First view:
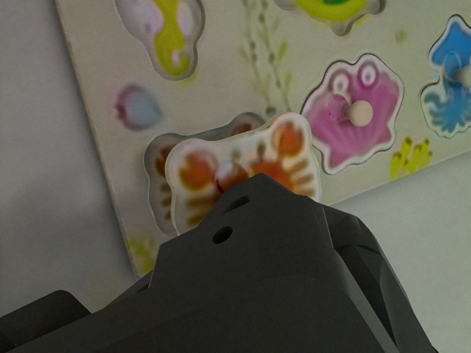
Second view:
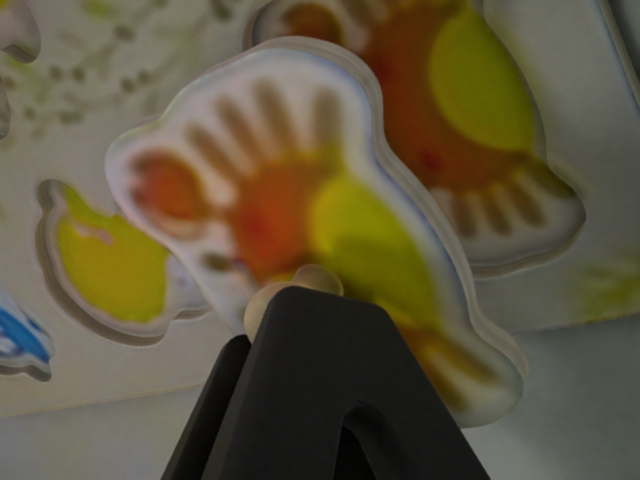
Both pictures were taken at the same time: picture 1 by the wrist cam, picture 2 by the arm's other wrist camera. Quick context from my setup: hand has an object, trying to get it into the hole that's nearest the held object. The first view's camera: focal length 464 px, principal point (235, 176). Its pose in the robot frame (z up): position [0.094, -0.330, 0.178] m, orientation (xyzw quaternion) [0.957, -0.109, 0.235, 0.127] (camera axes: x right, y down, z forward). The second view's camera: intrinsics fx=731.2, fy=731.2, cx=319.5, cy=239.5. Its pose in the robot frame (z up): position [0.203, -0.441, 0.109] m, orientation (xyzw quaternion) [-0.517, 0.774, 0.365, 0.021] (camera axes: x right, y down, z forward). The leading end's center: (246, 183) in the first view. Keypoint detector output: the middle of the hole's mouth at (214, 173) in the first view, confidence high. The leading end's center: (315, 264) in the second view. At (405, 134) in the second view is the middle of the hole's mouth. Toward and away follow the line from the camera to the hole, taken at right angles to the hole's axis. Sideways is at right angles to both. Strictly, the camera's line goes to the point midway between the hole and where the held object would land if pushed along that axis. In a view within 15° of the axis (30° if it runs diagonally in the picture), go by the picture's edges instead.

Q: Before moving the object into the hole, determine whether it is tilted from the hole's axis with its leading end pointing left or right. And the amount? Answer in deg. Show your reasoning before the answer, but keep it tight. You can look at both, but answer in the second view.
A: Leading end at (315, 264)
10 mm back along its center line: (284, 312)
If it were straight, that would be at (282, 310)
The difference has a component of 2.3 px right
At about 7.99 px/mm, that's 2.3 / 7.99 = 0.3 mm
Its tail end leans asin(0.3 / 10) = 2° that way, so its leading end points left
=> left, 2°
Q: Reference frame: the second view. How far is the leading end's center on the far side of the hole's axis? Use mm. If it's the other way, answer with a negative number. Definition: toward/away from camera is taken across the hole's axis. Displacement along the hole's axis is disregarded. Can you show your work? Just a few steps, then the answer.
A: The second view: leading end at (315, 264), hole at (405, 134)
The first view: leading end at (246, 183), hole at (214, 173)
Let g be the gap along the axis, d the offset away from the second view's camera, and s the offset to the right in the second view
s ≈ 0.6 mm
In the second view it looks 21.0 mm out along the axis: 0.54 g + 0.84 d = 21.0
In the first view it looks 11.5 mm out along the axis: 0.48 g - 0.81 d - 0.33 s = 11.5
Solving: g = 31.9 mm, d = 4.5 mm
=> 4.5
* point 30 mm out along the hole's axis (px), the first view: (251, 189)
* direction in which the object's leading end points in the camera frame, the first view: [-0.45, -0.21, 0.87]
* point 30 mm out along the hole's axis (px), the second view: (332, 233)
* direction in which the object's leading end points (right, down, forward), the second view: [0.39, -0.57, 0.73]
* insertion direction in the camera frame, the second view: [0.41, -0.54, 0.73]
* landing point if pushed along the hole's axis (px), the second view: (395, 155)
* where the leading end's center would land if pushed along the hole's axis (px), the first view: (207, 167)
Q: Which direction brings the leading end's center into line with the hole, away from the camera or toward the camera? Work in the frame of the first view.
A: away
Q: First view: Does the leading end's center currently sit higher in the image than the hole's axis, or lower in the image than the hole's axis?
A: higher
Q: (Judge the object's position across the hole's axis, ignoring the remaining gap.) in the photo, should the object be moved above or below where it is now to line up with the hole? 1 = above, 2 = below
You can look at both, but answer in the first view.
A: 2
